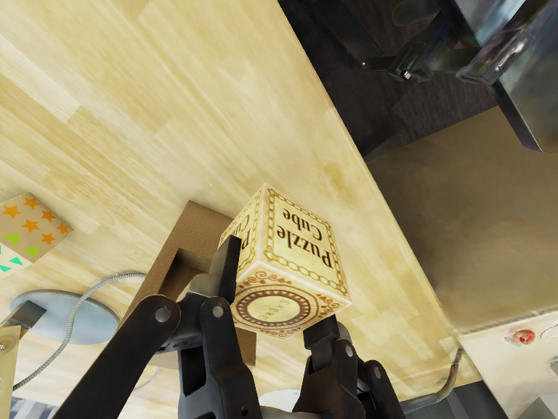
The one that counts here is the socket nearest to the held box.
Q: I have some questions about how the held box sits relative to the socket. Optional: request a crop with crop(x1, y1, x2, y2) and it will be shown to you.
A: crop(30, 79, 370, 419)
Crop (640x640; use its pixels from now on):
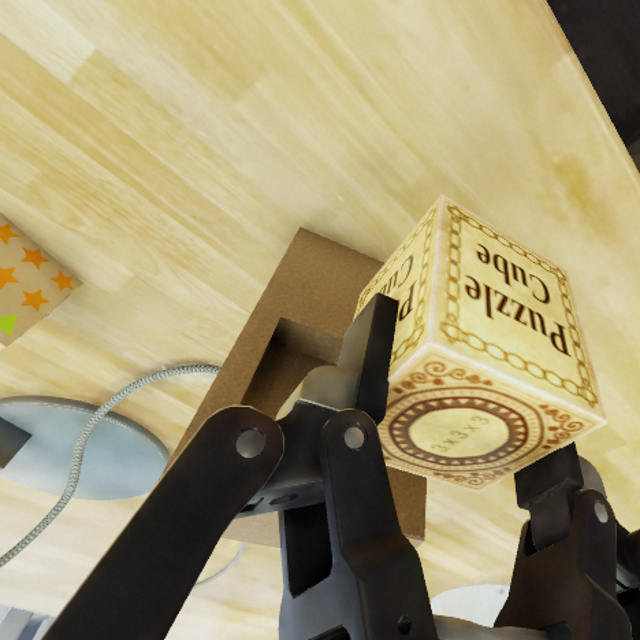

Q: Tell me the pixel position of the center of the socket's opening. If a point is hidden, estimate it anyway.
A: [327, 394]

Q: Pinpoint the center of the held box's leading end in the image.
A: [414, 385]

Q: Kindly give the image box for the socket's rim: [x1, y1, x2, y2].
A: [219, 316, 399, 487]

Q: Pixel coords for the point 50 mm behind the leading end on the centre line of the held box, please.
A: [500, 311]

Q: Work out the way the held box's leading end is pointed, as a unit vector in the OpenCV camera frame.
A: [-0.59, 0.62, 0.51]

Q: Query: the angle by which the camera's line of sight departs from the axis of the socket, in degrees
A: 37°

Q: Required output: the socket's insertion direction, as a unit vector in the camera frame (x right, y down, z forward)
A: [-0.51, 0.72, 0.46]

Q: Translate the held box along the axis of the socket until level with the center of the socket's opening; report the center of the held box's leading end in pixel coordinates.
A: [370, 440]

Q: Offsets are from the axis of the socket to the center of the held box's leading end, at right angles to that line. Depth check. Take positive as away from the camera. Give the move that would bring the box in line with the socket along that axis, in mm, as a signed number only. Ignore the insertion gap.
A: +5.9

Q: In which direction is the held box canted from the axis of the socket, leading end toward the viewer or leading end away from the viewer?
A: Away

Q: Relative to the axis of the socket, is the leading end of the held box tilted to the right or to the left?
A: Left

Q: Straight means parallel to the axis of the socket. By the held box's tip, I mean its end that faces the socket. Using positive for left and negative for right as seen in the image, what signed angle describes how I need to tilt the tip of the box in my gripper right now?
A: -7°

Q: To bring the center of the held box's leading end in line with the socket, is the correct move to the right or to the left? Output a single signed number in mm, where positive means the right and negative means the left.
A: -25.8

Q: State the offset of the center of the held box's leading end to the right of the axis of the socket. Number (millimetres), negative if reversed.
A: 25.8

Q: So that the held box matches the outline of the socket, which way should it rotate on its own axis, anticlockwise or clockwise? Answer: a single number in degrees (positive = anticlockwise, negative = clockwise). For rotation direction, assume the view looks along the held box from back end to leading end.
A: -1

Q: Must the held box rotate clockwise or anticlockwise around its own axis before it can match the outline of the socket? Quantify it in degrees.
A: Clockwise, 1°
